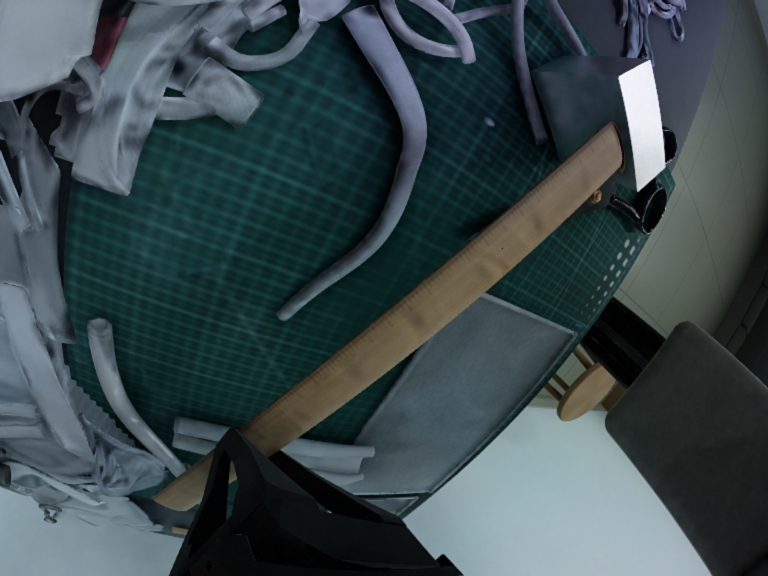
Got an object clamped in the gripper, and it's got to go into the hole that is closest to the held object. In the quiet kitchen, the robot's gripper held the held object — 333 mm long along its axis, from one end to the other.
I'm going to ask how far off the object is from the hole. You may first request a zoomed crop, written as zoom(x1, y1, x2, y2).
zoom(440, 40, 660, 260)
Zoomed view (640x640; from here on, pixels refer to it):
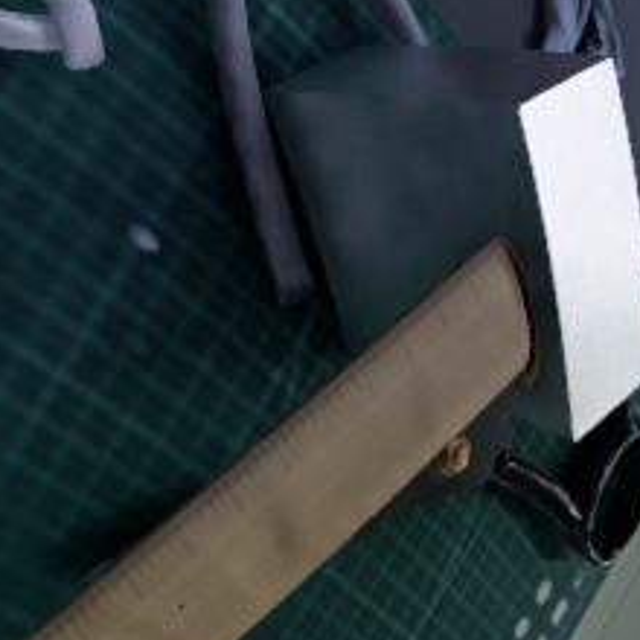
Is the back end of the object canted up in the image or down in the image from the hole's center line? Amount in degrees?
Down, 5 degrees
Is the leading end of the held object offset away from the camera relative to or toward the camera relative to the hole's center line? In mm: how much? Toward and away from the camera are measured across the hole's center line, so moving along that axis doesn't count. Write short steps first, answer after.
Leading end at x=516, y=303, hole at x=524, y=315
Gap along the axis ≈ 10.1 mm
Pushed straight in, it lands at x=547, y=281
Its miss has a component of 38.2 px toward the camera
Scale that way ≈ 3.42 px/mm
Offset = 38.2 / 3.42 = 11.2 mm
Answer: Toward, 11.2 mm
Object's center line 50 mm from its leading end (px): x=347, y=462
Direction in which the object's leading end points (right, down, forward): [0.77, -0.64, -0.08]
